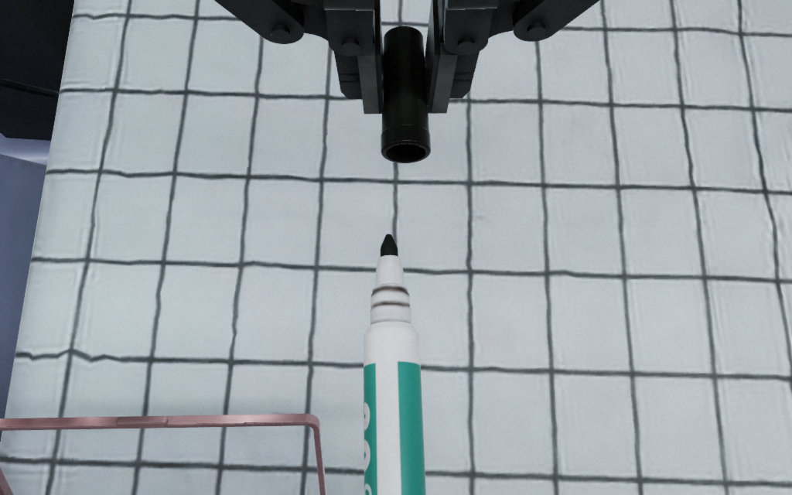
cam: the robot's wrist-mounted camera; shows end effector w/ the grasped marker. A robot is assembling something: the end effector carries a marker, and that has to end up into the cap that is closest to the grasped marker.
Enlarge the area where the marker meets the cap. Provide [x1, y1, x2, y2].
[230, 90, 510, 370]
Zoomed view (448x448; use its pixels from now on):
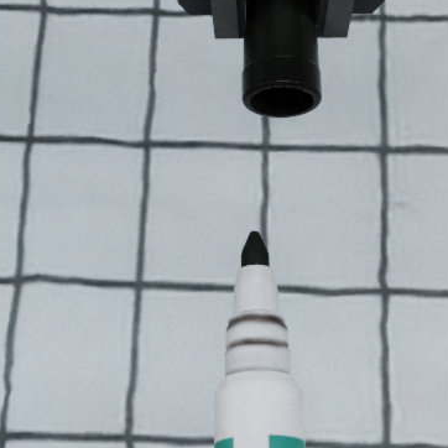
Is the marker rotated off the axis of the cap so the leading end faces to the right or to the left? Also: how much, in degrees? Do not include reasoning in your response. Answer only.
Left, 1 deg
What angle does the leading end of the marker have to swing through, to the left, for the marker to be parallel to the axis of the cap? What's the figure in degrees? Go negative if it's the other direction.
-1
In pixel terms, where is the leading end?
(254, 231)
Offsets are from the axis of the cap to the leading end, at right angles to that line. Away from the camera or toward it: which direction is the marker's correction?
Away from the camera.
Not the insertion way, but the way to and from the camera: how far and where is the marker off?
2.0 mm too close to the camera
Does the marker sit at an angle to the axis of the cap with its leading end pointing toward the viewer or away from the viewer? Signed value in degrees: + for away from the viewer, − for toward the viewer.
4
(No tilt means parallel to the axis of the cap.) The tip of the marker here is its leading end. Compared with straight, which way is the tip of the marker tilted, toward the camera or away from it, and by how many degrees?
Away from the camera, 4°
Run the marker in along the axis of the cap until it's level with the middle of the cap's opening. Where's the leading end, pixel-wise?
(252, 98)
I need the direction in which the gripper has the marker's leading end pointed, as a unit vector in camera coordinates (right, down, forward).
[-0.03, -0.93, 0.37]
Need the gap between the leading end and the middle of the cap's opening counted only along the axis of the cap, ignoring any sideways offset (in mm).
28.2 mm
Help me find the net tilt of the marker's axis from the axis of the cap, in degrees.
4 deg
